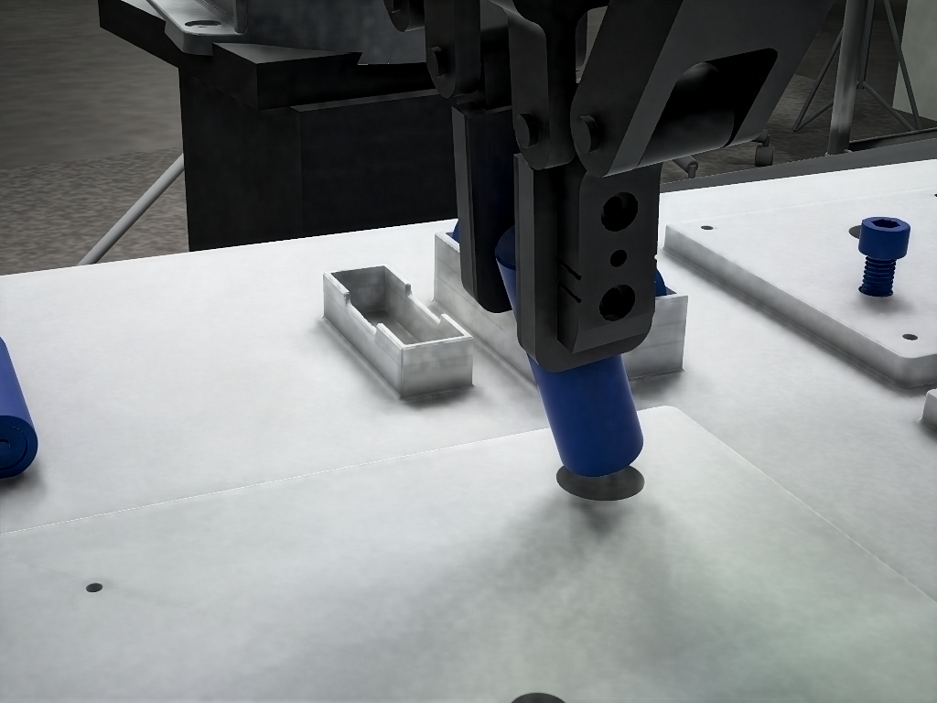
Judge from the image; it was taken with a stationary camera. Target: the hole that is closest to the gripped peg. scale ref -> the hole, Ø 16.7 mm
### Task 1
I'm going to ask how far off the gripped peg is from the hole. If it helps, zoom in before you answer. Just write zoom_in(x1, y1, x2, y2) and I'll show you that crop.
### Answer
zoom_in(480, 310, 730, 560)
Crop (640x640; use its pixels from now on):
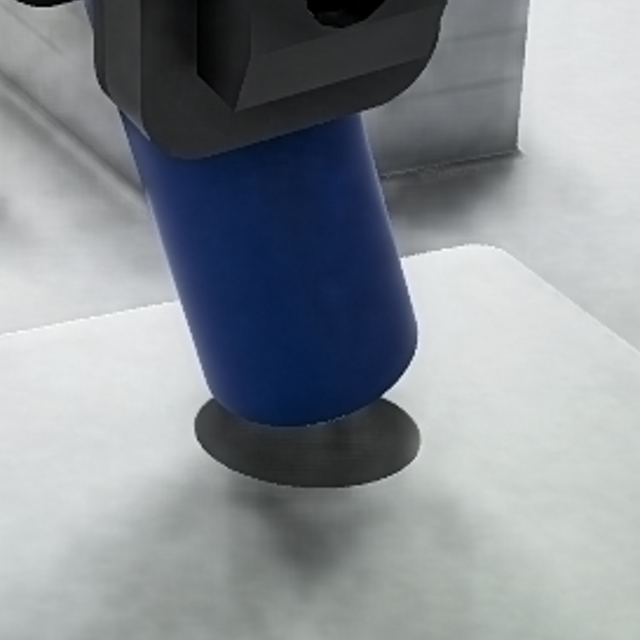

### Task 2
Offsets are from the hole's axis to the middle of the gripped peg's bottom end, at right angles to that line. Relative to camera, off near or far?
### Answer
Near

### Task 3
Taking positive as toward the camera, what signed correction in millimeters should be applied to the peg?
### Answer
-3.0 mm

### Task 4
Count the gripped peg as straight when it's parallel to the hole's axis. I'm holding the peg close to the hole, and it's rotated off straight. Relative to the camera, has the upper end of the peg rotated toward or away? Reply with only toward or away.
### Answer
toward

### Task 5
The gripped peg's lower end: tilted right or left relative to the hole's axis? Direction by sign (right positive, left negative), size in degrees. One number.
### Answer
15

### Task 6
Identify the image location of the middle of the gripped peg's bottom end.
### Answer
(311, 353)

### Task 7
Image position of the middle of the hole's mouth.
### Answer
(307, 430)

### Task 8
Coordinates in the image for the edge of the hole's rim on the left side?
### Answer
(194, 422)

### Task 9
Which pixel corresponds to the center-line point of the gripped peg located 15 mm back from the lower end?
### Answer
(266, 202)

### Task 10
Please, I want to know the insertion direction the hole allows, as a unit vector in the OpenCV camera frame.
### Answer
[-0.02, 0.92, 0.40]

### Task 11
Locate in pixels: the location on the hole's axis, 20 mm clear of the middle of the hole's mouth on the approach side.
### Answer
(323, 189)

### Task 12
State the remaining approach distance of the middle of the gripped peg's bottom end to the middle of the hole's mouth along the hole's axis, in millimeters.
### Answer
8.1 mm

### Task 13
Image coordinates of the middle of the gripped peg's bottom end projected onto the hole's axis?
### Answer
(314, 334)

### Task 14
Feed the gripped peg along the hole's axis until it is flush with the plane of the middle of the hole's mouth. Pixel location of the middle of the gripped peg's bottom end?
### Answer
(304, 450)
